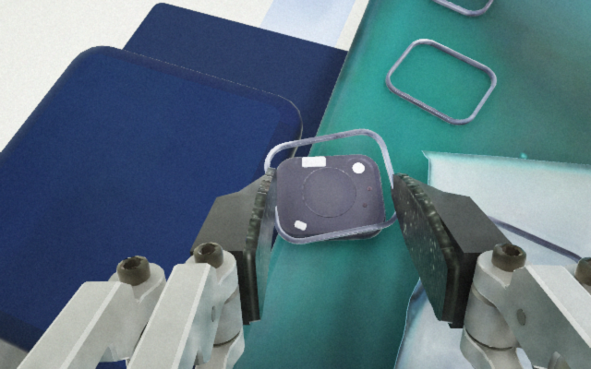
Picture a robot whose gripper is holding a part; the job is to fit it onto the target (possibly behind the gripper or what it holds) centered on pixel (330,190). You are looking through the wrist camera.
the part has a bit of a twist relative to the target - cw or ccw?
ccw
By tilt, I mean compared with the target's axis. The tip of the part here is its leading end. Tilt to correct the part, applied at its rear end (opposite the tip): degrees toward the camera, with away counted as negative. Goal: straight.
-6°
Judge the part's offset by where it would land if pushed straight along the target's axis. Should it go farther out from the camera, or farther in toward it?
Farther out from the camera, 3 mm.
